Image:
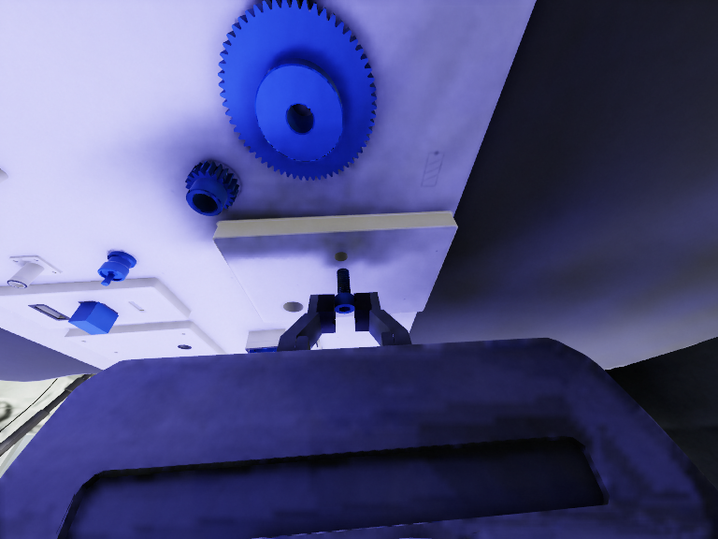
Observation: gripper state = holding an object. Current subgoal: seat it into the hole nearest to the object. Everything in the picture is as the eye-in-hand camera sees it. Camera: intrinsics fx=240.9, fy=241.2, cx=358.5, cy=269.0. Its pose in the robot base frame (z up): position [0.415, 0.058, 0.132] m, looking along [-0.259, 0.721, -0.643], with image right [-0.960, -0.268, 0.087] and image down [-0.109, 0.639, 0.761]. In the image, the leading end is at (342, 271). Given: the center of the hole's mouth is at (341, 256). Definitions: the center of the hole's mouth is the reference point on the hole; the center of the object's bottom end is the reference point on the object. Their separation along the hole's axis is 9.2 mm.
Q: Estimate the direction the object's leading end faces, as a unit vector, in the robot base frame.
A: [0.01, -0.07, -1.00]

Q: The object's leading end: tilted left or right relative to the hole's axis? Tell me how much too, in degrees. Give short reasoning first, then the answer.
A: Leading end at (342, 271)
20 mm back along its center line: (344, 297)
If it were straight, that would be at (344, 296)
The difference has a component of 0.3 px left
At about 1.63 px/mm, that's 0.3 / 1.63 = 0.2 mm
Its rear end leans asin(0.2 / 20) = 1° that way, so its leading end points right
So: Right, 1°

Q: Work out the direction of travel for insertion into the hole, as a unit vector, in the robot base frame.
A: [0.00, 0.00, -1.00]

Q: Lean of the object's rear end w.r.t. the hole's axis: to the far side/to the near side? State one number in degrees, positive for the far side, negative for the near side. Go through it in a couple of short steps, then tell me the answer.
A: Leading end at (342, 271)
20 mm back along its center line: (344, 297)
If it were straight, that would be at (344, 296)
The difference has a component of 1.4 px to the far side
At about 0.91 px/mm, that's 1.4 / 0.91 = 1.5 mm
Its rear end leans asin(1.5 / 20) = 4° that way, so its leading end points to the near side
So: 4

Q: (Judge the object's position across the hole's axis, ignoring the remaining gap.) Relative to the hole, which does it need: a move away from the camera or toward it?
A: toward

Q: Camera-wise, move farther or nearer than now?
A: Nearer

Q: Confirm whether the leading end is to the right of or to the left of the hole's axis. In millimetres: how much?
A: Right, 0.7 mm

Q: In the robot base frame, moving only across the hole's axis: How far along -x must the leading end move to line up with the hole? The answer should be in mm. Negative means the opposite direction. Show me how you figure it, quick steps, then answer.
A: Move right ≈ -0.7 mm, along [-0.97, -0.25, 0.00]
Move to the far side ≈ -4.4 mm, along [-0.25, 0.97, 0.00]
x: -0.7 × -0.97 + -4.4 × -0.25 = 1.8 mm
So: -1.8
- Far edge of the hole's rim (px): (341, 261)
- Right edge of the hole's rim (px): (347, 256)
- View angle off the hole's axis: 47°
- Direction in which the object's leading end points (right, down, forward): [-0.07, -0.81, 0.58]
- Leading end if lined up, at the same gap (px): (341, 267)
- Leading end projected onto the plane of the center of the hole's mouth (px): (342, 261)
